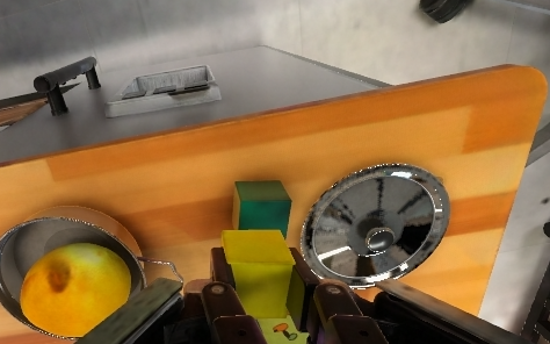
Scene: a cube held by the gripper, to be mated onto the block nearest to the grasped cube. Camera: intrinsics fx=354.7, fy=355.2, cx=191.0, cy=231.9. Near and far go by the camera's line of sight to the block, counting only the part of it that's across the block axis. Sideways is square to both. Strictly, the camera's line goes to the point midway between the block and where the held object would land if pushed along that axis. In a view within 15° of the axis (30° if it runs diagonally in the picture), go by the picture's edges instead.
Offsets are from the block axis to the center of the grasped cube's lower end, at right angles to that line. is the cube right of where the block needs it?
no

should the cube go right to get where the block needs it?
yes
